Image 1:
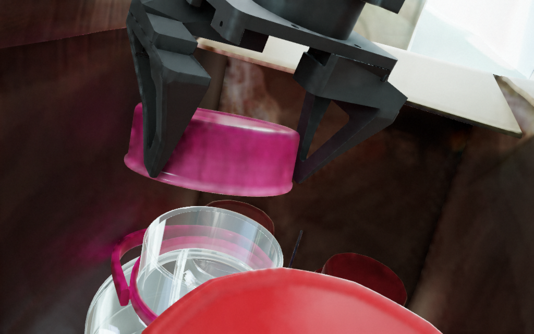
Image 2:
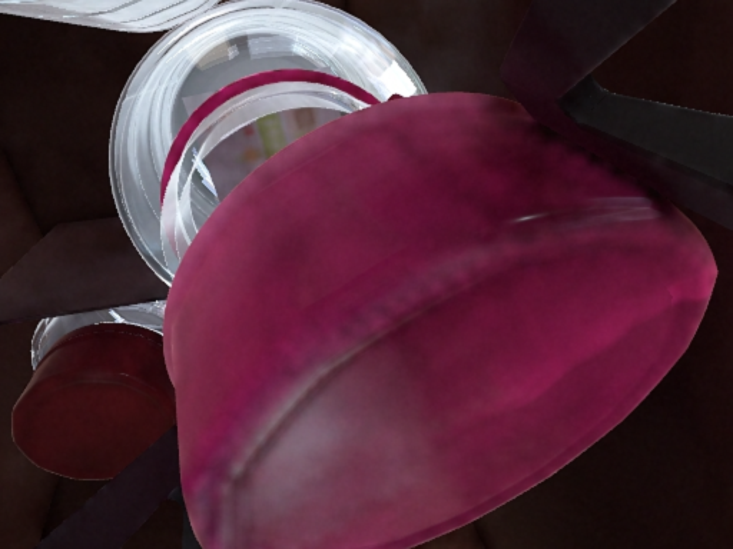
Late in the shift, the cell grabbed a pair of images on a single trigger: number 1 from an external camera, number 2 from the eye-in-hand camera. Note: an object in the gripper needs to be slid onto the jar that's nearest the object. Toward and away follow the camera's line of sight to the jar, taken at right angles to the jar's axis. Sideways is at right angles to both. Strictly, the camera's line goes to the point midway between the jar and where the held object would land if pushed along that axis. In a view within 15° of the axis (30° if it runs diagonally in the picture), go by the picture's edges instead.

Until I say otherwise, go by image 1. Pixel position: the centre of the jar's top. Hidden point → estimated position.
(216, 243)
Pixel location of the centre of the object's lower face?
(210, 171)
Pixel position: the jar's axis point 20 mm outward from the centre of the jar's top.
(221, 220)
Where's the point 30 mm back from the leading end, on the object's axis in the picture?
(218, 127)
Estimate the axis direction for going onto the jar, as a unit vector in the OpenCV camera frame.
[-0.24, 0.88, 0.41]
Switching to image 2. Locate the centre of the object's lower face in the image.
(401, 314)
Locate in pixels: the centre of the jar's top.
(313, 242)
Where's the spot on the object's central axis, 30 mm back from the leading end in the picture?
(461, 414)
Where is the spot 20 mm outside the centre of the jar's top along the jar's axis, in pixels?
(323, 267)
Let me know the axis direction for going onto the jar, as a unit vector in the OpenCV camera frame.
[-0.25, -0.45, 0.86]
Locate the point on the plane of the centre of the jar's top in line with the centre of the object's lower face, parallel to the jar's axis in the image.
(354, 238)
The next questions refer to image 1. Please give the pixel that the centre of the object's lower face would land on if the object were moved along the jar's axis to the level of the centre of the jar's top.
(196, 236)
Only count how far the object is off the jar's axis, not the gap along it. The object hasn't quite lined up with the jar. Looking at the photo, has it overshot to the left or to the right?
It has overshot to the left.
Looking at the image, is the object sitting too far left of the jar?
Yes
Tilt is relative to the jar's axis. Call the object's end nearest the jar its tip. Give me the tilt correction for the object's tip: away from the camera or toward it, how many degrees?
Away from the camera, 15°
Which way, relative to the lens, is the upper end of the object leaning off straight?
Away from the lens
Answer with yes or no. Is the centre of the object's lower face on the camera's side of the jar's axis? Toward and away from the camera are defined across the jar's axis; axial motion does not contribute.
No
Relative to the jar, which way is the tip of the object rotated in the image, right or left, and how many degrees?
Right, 3 degrees
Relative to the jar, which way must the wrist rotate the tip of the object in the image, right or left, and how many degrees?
Left, 3 degrees
